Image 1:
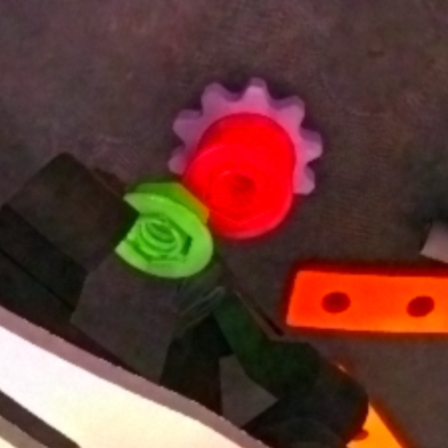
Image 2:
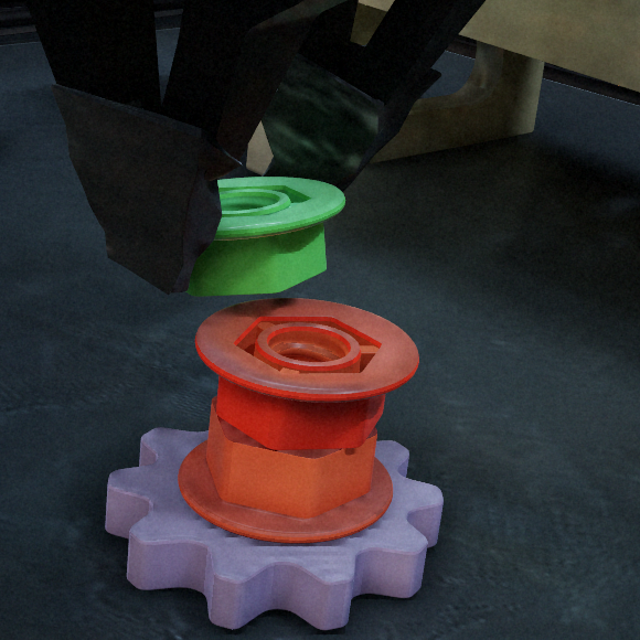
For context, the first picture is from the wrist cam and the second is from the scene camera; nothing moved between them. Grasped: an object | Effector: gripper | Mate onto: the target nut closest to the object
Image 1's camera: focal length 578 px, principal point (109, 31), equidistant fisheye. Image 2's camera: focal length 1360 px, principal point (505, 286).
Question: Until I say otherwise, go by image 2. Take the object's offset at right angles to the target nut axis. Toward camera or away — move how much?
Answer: 18.7 mm toward the camera.
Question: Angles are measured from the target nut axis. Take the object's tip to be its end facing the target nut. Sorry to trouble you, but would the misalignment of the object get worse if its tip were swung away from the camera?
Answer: No
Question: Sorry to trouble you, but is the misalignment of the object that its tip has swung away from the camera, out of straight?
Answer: No
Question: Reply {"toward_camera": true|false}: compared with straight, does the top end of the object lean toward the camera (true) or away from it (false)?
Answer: {"toward_camera": false}
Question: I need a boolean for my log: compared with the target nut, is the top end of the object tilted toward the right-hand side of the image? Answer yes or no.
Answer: no
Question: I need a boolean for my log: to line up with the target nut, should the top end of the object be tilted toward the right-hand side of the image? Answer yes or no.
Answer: yes
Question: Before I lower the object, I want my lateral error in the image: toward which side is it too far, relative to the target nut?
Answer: The left.
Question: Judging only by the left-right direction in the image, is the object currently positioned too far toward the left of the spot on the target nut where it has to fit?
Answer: Yes
